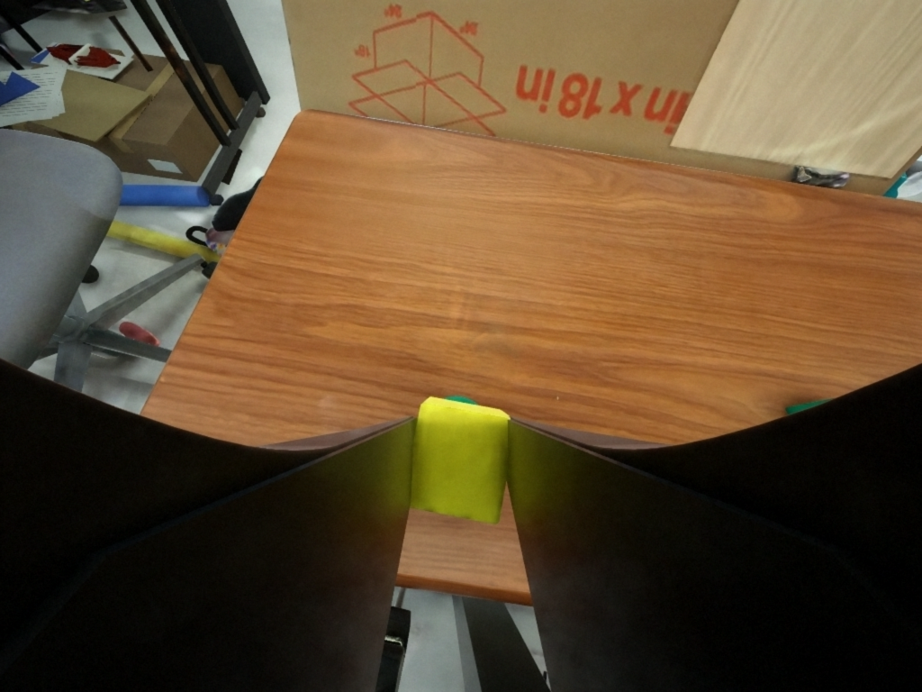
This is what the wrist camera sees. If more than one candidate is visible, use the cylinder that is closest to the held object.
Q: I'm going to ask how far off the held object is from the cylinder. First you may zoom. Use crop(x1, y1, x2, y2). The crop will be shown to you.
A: crop(370, 360, 550, 540)
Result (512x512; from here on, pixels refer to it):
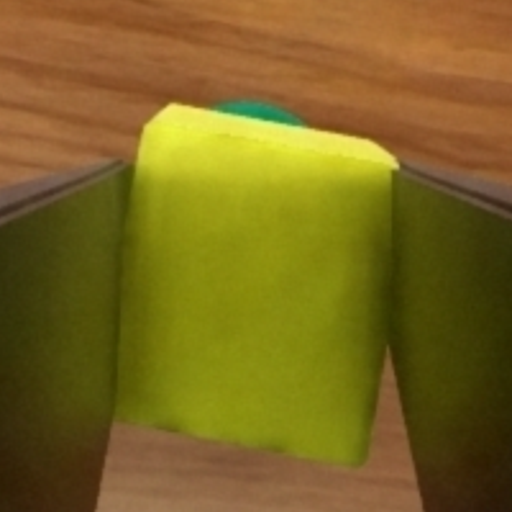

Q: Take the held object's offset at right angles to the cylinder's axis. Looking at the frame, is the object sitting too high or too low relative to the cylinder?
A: Too low

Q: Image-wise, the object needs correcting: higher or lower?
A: Higher

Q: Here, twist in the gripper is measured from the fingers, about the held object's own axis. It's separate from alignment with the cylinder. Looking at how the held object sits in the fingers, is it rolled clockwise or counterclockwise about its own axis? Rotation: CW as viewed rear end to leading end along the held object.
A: clockwise

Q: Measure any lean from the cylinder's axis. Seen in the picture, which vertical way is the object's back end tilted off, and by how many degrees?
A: Down, 17°

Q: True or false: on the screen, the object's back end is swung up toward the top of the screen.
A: False
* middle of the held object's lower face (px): (250, 233)
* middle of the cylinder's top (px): (244, 203)
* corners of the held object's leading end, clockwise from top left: (166, 100), (376, 140), (336, 371), (121, 329)
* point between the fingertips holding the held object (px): (247, 192)
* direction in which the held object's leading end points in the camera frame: [-0.01, 0.09, 1.00]

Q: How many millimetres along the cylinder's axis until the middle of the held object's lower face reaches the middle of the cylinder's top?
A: Hard to tell when looking along the axis: roughly 3 to 18 mm. A side view would settle it.
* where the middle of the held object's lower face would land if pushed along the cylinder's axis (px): (248, 237)
